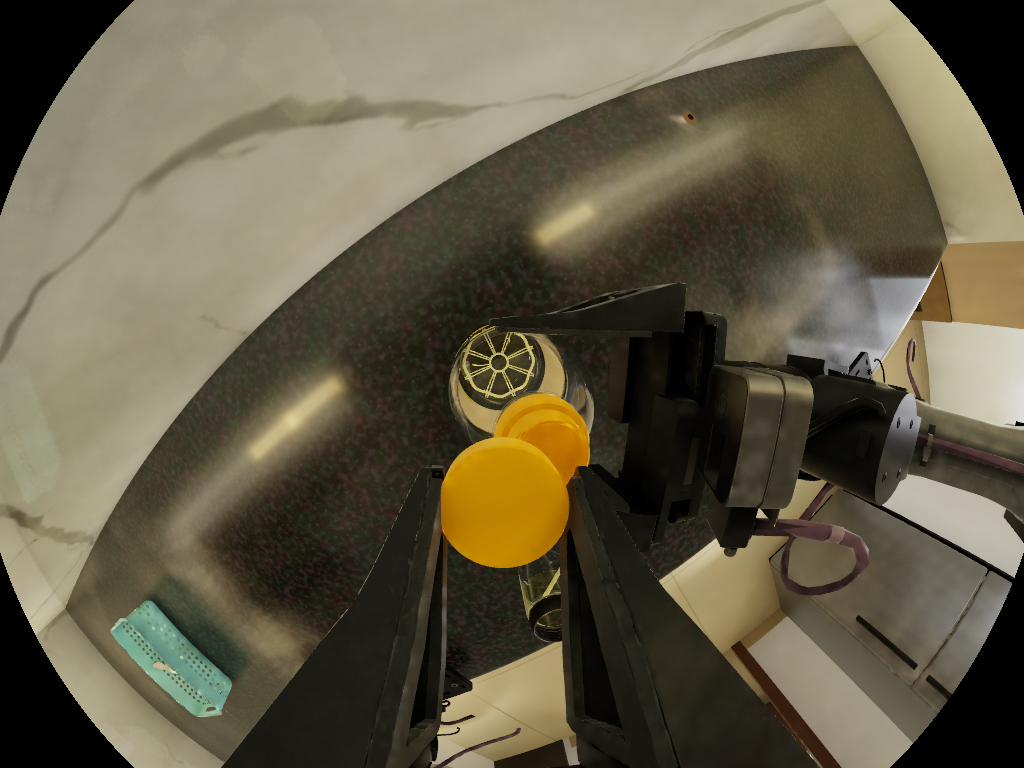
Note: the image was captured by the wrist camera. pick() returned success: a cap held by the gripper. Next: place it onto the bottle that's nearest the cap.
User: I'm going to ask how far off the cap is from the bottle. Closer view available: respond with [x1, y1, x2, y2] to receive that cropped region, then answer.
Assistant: [350, 280, 680, 610]
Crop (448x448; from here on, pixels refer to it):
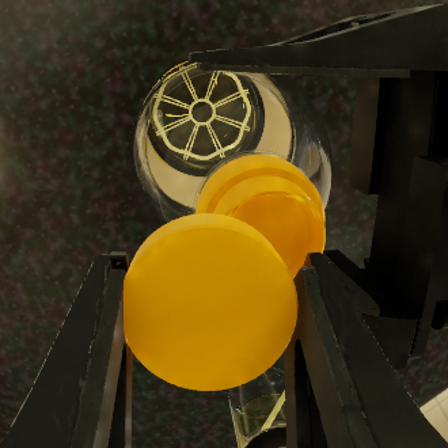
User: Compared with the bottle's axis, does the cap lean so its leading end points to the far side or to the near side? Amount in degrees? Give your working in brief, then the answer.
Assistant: Leading end at (206, 292)
10 mm back along its center line: (208, 308)
If it were straight, that would be at (211, 318)
The difference has a component of 9.6 px to the near side
At about 5.36 px/mm, that's 9.6 / 5.36 = 1.8 mm
Its rear end leans asin(1.8 / 10) = 10° that way, so its leading end points to the far side
Answer: 10° to the far side
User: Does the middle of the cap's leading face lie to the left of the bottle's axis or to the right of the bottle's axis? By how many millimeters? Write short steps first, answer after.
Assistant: Leading end at (206, 292), bottle at (272, 242)
Gap along the axis ≈ 19.9 mm
Pushed straight on, it lands at (200, 252)
Its miss has a component of 71.3 px left
Scale that way ≈ 4.58 px/mm
Offset = 71.3 / 4.58 = 15.6 mm
Answer: 15.6 mm left
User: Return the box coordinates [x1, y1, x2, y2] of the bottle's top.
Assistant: [215, 187, 326, 293]
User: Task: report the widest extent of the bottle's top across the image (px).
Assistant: 113
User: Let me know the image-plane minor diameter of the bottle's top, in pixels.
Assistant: 102
